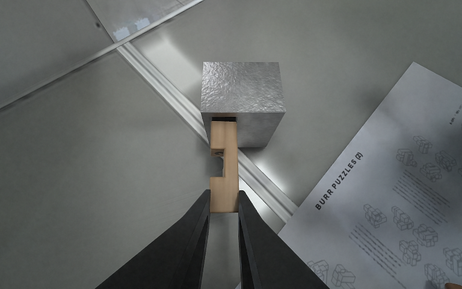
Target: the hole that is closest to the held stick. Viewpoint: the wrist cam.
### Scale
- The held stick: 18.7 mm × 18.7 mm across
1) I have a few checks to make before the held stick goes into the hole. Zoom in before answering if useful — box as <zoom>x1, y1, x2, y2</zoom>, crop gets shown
<zoom>150, 100, 280, 230</zoom>
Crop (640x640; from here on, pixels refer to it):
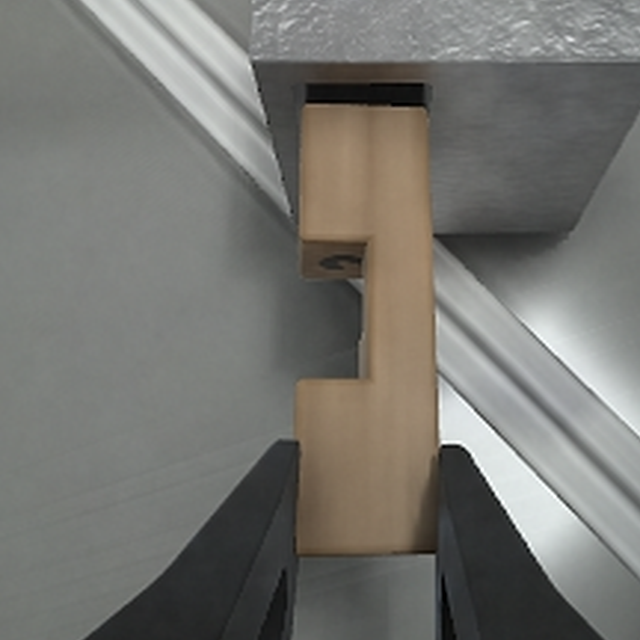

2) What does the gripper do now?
Twist the held stick 5.5 degrees counterclockwise, as seen from its tail end. Then guide it straight in.

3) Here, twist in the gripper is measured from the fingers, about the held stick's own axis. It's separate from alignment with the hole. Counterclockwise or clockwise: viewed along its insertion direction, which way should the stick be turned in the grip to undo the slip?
It should be turned counterclockwise in the grip.

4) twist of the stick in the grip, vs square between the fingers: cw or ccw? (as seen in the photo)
cw

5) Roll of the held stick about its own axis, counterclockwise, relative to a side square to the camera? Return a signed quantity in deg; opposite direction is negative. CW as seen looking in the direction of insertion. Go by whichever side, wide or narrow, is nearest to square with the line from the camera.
-4.2

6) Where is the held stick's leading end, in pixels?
[361, 131]

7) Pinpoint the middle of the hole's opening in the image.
[363, 117]

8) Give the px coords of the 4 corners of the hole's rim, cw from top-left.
[290, 83], [432, 83], [426, 147], [303, 147]

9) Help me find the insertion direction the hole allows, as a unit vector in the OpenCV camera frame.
[-0.01, -0.93, 0.37]

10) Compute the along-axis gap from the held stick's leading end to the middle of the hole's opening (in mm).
2 mm

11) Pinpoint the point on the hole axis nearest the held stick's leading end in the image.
[363, 130]

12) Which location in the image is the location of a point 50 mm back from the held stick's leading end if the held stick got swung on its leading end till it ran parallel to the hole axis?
[359, 460]

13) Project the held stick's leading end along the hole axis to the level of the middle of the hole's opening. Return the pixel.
[361, 118]
